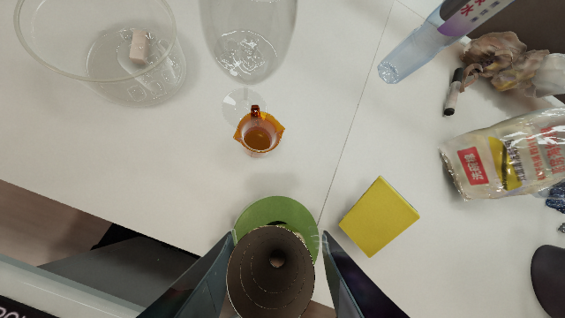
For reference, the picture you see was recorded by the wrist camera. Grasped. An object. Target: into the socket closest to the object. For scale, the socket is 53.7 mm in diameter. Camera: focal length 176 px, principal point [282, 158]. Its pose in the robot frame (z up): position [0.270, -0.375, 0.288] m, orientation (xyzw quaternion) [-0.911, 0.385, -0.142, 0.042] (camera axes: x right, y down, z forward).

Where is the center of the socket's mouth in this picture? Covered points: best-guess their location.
[277, 242]
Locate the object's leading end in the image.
[283, 248]
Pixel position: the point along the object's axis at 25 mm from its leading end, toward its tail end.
[281, 250]
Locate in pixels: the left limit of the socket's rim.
[256, 243]
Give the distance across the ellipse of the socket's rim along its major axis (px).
45
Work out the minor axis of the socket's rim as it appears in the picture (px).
40
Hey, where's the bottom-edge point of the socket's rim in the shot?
[277, 265]
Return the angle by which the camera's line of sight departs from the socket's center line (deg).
18
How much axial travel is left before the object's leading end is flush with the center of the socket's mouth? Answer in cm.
Can't tell exactly from this far: roughly 2.40 to 5.10 cm. A closer look would help.
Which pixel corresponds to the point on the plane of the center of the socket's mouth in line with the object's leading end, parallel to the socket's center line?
[278, 241]
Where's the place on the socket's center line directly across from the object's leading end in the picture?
[282, 249]
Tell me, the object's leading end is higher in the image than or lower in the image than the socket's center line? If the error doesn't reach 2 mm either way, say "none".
none
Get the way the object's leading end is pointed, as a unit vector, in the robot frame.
[0.05, -0.33, -0.94]
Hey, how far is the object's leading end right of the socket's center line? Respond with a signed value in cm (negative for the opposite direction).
0.11
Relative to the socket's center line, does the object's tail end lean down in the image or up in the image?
up
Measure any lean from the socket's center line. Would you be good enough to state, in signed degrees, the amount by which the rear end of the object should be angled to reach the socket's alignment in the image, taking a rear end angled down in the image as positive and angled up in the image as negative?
+11°
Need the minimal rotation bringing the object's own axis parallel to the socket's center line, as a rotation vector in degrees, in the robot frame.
[19, 3, 0]
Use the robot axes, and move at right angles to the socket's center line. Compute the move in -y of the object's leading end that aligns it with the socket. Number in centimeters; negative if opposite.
0.00
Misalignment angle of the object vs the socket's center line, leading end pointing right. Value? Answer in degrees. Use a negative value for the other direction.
16
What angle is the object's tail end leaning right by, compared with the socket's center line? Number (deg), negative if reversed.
-16
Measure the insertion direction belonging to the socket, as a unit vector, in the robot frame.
[0.00, 0.00, -1.00]
